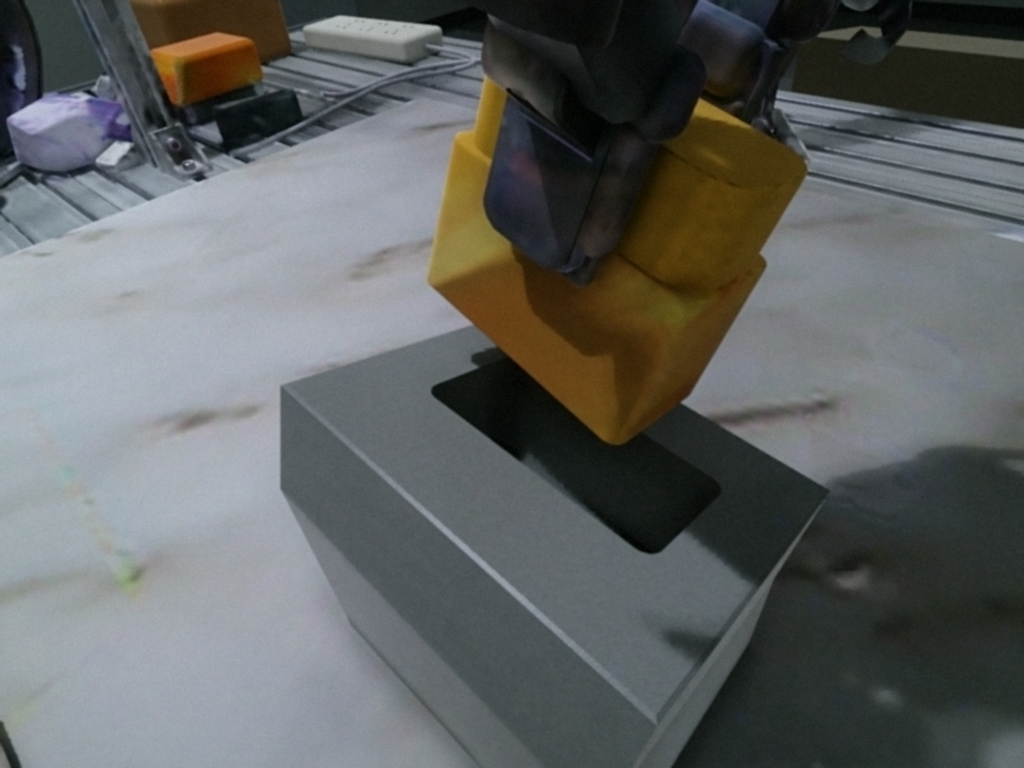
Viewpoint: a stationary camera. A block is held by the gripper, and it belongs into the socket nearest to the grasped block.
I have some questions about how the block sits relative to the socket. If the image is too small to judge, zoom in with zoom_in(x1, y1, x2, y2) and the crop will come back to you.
zoom_in(270, 60, 890, 680)
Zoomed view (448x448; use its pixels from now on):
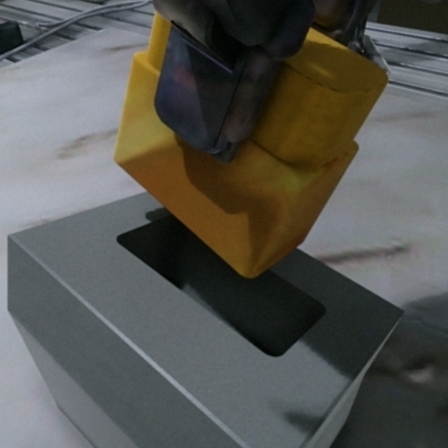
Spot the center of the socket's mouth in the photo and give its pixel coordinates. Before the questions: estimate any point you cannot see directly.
(217, 272)
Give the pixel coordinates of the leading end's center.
(206, 197)
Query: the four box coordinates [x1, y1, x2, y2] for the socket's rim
[111, 211, 330, 361]
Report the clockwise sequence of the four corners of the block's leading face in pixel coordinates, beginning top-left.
(108, 157), (175, 134), (308, 239), (248, 283)
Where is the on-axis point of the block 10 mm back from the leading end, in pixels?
(215, 174)
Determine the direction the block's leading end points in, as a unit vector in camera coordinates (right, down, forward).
[-0.23, 0.69, 0.69]
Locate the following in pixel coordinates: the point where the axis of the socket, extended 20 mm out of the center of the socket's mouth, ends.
(234, 221)
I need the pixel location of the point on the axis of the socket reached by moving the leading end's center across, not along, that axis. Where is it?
(232, 226)
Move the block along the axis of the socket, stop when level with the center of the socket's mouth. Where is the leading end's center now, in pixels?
(194, 241)
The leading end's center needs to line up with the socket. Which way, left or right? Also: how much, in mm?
10.6 mm right
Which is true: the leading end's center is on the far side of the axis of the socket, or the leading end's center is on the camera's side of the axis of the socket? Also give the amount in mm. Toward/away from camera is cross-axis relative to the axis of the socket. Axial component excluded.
14.0 mm to the far side
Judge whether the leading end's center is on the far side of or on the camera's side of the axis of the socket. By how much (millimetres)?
14.0 mm to the far side
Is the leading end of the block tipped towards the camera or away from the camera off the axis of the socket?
away
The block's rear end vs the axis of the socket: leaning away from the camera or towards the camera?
towards
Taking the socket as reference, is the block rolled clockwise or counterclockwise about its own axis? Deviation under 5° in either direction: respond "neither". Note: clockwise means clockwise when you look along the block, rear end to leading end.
neither
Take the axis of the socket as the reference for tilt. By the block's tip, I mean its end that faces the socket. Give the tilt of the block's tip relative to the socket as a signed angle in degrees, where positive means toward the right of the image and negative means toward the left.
-5°
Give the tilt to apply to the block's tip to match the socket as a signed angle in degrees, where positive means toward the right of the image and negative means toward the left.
+5°
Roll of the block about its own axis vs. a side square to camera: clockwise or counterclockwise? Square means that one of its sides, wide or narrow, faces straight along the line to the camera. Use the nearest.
clockwise
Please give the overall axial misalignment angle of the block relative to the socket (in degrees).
12
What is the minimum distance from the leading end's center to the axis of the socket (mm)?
17.5
